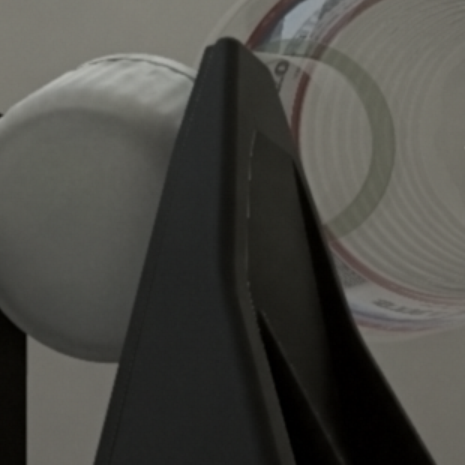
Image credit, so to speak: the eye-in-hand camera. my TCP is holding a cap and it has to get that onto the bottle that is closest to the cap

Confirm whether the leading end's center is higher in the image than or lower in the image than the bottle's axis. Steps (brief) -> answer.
Leading end at [139, 184], bottle at [290, 142]
Gap along the axis ≈ 47.3 mm
Pushed straight on, it lands at [305, 170]
Its miss has a component of 29.0 px down in the image
Scale that way ≈ 7.11 px/mm
Offset = 29.0 / 7.11 = 4.1 mm
Answer: lower
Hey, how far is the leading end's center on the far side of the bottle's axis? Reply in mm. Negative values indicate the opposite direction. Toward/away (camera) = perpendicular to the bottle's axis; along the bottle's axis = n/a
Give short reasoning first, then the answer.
Leading end at [139, 184], bottle at [290, 142]
Gap along the axis ≈ 47.3 mm
Pushed straight on, it lands at [305, 170]
Its miss has a component of 12.8 px toward the camera
Scale that way ≈ 6.58 px/mm
Offset = 12.8 / 6.58 = 1.9 mm
Answer: -1.9
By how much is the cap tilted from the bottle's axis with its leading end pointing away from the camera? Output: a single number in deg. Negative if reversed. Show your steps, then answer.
Leading end at [139, 184]
10 mm back along its center line: [107, 214]
If it were straight, that would be at [89, 189]
The difference has a component of 14.1 px toward the camera
At about 8.55 px/mm, that's 14.1 / 8.55 = 1.6 mm
Its back end leans asin(1.6 / 10) = 9° that way, so its leading end points away from the camera
Answer: 9
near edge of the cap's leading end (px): [268, 172]
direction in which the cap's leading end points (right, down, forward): [0.32, -0.16, 0.93]
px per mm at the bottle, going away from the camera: 6.5
